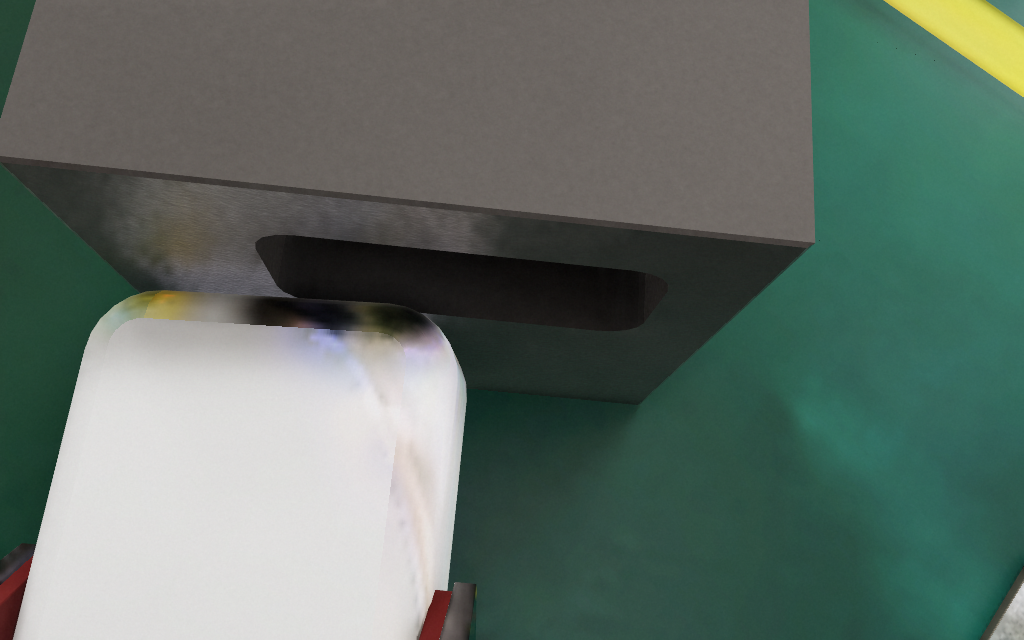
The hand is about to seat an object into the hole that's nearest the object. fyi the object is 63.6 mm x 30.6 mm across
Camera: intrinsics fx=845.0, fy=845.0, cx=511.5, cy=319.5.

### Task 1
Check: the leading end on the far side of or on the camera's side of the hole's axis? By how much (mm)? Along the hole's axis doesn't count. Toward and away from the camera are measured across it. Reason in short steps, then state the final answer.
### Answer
Leading end at (295, 314), hole at (462, 288)
Gap along the axis ≈ 2.6 mm
Pushed straight in, it lands at (297, 300)
Its miss has a component of 35.1 px away from the camera
Scale that way ≈ 1.77 px/mm
Offset = 35.1 / 1.77 = 19.8 mm
=> 19.8 mm to the far side
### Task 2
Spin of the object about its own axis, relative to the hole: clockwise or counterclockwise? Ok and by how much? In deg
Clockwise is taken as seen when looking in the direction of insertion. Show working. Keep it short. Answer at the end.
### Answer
Across its leading end, its midline runs from (161, 306) to (433, 322)
Matched to the hole, that would run from (154, 299) to (435, 328)
So it's rolled about 8° counterclockwise
=> 8° counterclockwise
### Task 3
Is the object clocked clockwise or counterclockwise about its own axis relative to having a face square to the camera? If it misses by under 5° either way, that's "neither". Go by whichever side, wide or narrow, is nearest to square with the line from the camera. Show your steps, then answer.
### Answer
Across its leading end, its midline runs from (161, 306) to (433, 322)
Square to the camera, that would run from (147, 290) to (432, 336)
So it's rolled about 20° counterclockwise
=> counterclockwise
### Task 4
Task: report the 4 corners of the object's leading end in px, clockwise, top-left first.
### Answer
(128, 282), (422, 299), (443, 342), (190, 326)
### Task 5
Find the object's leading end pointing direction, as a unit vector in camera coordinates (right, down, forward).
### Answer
[0.08, -0.95, 0.30]
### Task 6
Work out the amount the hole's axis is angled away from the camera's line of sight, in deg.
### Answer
71
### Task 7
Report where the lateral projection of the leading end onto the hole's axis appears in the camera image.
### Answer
(461, 303)
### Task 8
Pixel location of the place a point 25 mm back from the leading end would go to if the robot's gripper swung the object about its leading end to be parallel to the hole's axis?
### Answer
(272, 450)
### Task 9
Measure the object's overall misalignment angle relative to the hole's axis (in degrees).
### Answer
0
